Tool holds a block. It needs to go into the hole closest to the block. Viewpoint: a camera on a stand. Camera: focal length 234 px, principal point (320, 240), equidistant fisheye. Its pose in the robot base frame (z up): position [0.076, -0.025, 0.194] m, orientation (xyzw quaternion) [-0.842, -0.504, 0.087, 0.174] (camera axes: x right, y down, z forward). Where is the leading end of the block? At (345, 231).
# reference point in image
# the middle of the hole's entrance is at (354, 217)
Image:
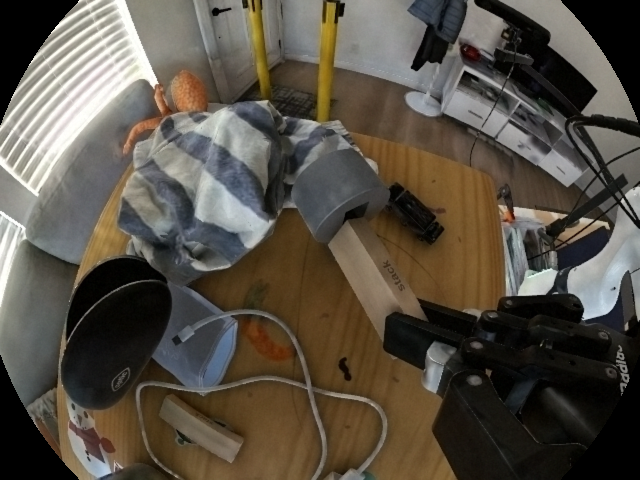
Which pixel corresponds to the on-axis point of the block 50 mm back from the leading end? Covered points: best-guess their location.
(391, 307)
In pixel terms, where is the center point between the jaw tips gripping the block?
(400, 323)
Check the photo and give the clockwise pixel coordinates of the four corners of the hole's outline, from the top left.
(345, 212), (369, 200), (361, 222), (340, 232)
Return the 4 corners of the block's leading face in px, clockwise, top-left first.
(346, 219), (364, 216), (344, 240), (327, 244)
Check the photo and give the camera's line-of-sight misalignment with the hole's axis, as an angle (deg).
71 deg
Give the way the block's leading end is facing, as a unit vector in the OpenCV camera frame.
[-0.45, -0.81, 0.38]
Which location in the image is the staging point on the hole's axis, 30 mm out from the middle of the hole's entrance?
(383, 262)
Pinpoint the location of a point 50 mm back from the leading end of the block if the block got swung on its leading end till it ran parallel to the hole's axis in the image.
(392, 307)
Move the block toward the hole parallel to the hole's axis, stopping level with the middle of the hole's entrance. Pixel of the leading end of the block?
(342, 226)
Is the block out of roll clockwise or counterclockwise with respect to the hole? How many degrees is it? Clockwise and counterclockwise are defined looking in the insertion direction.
clockwise, 27 deg
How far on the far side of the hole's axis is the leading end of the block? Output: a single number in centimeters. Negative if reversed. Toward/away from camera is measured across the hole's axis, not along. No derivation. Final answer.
0.24
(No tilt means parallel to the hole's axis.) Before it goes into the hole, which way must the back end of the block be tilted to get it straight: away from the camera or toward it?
The back end must be tilted 4° away from the camera.
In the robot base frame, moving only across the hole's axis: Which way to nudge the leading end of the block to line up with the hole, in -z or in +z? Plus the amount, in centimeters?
+z, 0.52 cm
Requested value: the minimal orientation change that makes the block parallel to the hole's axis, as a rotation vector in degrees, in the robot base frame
[0, 3, 2]
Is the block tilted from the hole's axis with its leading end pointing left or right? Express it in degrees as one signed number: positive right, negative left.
0
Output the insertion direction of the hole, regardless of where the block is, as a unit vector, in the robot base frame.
[-1.00, 0.00, 0.00]
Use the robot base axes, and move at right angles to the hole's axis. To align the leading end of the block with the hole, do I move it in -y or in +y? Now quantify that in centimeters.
+y, 0.69 cm
